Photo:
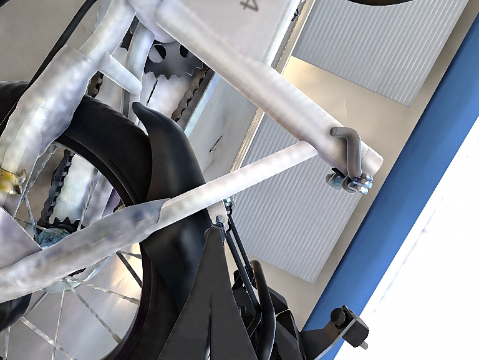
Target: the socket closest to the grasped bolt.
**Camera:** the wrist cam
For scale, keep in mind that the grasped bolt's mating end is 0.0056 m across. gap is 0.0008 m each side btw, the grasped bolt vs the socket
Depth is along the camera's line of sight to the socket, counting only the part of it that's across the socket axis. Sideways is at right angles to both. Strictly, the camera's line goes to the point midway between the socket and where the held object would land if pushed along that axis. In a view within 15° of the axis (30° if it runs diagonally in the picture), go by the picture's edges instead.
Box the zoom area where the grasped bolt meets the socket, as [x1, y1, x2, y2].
[170, 180, 270, 280]
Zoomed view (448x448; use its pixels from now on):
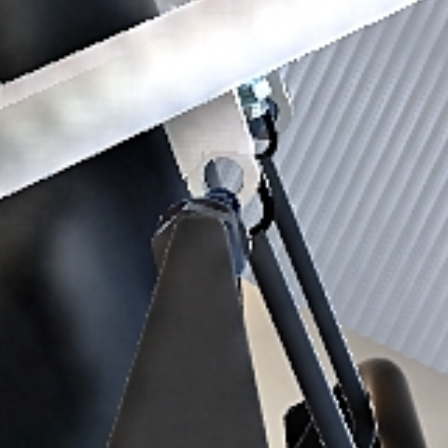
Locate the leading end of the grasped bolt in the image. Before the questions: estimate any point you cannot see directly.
(220, 208)
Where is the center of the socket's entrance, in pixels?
(222, 178)
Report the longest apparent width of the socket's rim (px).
43
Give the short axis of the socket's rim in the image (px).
41
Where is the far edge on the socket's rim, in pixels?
(213, 197)
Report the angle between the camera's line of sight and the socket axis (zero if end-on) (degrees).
16
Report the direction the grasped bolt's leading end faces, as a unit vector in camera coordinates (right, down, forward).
[0.04, -0.05, 1.00]
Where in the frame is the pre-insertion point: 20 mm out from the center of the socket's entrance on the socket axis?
(205, 211)
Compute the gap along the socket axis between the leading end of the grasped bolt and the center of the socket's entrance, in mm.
27.1
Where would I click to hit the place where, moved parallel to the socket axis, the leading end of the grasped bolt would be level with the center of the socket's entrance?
(241, 163)
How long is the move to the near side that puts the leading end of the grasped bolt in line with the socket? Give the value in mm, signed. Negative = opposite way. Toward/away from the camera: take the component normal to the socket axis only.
-3.8
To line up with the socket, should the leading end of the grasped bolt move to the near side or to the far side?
Far side
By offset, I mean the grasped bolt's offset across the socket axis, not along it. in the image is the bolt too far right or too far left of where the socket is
too far right
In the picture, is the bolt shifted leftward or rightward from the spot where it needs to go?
It's shifted rightward.
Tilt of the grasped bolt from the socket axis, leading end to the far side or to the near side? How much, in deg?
Unclear from this view: probably between 21° to the near side and 10° to the far side. I'd look again from closer, or from another side.
